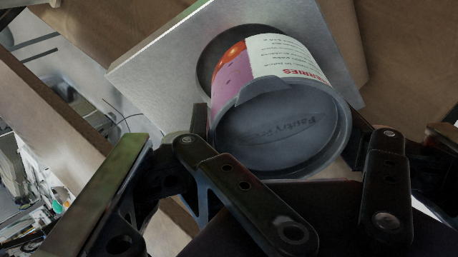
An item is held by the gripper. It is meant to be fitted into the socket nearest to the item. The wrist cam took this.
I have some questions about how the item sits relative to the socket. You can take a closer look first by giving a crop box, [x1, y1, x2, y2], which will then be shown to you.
[140, 0, 380, 240]
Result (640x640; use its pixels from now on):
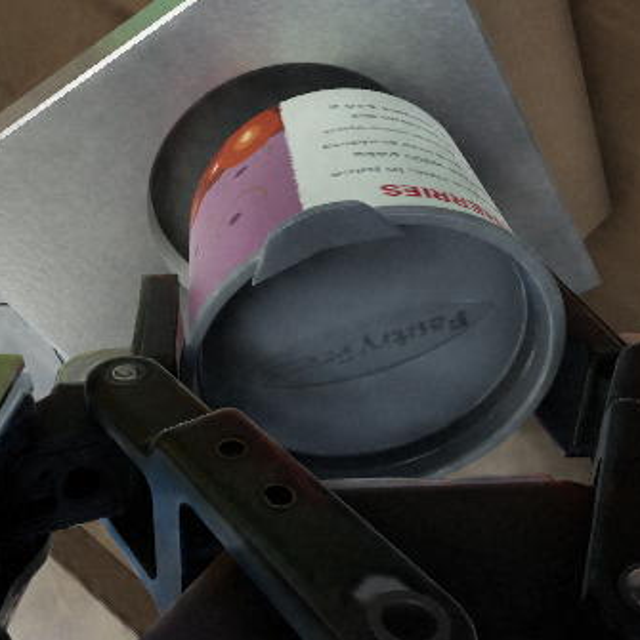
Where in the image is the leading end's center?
[328, 219]
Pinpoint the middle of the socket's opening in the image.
[291, 206]
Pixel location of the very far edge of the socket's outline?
[317, 318]
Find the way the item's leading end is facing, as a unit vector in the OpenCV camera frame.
[-0.06, -0.65, 0.76]
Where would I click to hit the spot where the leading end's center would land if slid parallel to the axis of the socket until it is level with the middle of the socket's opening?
[325, 208]
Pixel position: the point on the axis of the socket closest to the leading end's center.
[293, 217]
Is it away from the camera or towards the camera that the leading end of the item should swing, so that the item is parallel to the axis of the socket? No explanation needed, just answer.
away
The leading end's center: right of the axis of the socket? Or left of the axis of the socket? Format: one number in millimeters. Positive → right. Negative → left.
+7
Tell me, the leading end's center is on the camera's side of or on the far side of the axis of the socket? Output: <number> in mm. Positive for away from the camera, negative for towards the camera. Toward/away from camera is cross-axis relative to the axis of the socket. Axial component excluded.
+3
